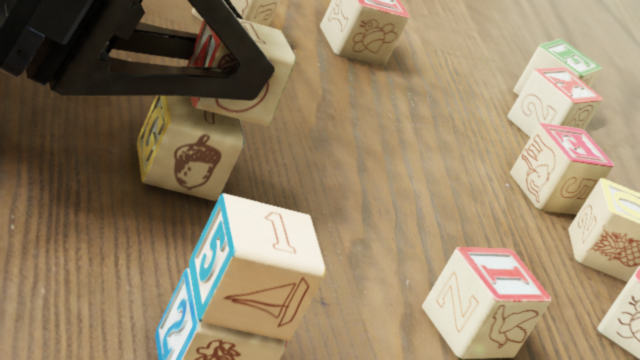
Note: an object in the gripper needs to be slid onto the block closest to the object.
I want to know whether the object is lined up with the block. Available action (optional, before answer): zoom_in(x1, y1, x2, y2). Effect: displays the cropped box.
zoom_in(100, 0, 330, 230)
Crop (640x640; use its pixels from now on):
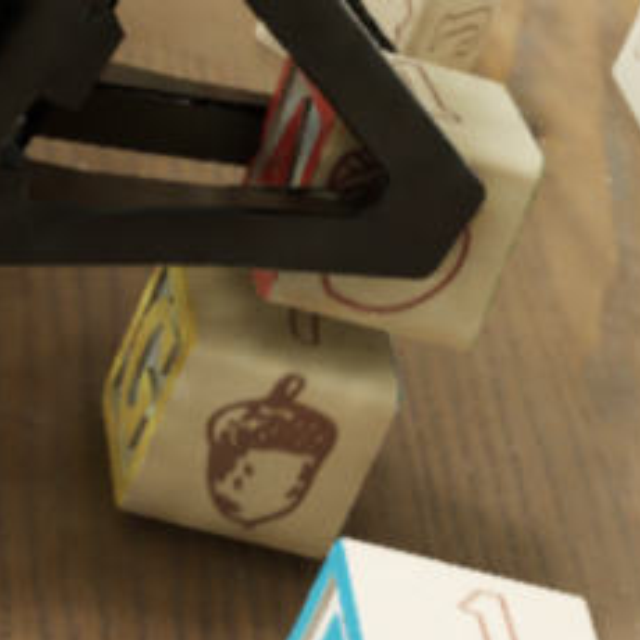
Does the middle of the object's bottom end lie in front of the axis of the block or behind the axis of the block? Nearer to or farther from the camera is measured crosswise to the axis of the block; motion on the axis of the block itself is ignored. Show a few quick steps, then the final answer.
Leading end at (347, 286), block at (288, 307)
Gap along the axis ≈ 4.1 mm
Pushed straight on, it lands at (336, 309)
Its miss has a component of 17.9 px away from the viewer
Scale that way ≈ 3.4 px/mm
Offset = 17.9 / 3.4 = 5.3 mm
So: Behind
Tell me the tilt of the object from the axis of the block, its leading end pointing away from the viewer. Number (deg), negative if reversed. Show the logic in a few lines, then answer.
If it were straight, the object would be seen about 63° from end-on
It's seen about 69° from end-on
Its back end leans 69 - 63 = 6° away from the viewer, so its leading end points toward the viewer
So: -6
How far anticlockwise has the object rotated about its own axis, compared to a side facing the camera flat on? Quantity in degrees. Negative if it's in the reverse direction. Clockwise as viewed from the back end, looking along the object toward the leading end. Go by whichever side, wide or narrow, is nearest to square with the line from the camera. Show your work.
Across its leading end, its midline runs from (244, 259) to (448, 312)
Square to the camera, that would run from (244, 246) to (450, 325)
So it's rolled about 18° anticlockwise
So: +18
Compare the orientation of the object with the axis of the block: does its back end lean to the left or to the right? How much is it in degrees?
3° left
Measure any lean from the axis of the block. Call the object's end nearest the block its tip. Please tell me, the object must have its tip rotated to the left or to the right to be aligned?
To the left.
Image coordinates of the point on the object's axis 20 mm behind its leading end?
(397, 156)
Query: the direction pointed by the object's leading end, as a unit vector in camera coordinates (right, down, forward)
[-0.36, 0.85, 0.37]
